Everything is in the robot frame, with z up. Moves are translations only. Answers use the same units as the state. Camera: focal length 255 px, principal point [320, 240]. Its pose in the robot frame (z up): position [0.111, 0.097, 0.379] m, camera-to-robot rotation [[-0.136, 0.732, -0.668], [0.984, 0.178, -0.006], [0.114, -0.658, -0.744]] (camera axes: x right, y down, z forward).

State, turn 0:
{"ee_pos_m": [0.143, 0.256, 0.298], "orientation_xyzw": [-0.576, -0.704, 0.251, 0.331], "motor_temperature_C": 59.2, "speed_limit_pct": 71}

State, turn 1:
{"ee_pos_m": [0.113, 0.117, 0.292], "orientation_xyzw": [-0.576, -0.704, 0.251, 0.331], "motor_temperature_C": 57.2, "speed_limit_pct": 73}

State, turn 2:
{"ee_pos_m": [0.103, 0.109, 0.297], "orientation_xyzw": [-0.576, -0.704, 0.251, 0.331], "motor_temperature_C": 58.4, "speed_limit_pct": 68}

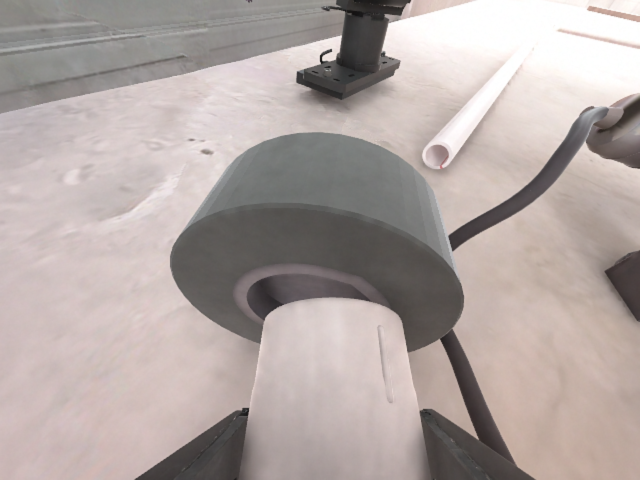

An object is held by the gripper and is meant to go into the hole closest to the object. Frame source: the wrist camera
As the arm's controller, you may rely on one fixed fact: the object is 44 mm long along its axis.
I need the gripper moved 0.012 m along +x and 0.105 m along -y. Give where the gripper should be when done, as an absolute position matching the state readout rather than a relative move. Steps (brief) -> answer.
Now at [0.103, 0.109, 0.297]
Move by [0.012, -0.105, 0.000]
x: 0.103 + 0.012 = 0.115
y: 0.109 - 0.105 = 0.004
z: 0.297 + 0.000 = 0.297
Answer: [0.115, 0.004, 0.297]
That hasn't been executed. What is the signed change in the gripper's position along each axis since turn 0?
[-0.040, -0.147, -0.001]
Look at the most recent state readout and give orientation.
[-0.576, -0.704, 0.251, 0.331]
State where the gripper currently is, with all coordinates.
[0.103, 0.109, 0.297]
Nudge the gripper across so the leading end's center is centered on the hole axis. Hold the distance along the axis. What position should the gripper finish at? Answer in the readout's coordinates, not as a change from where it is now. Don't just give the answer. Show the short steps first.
Now at [0.103, 0.109, 0.297]
Move by [0.000, -0.007, -0.004]
x: 0.103 + 0.000 = 0.103
y: 0.109 - 0.007 = 0.102
z: 0.297 - 0.004 = 0.293
Answer: [0.103, 0.102, 0.293]
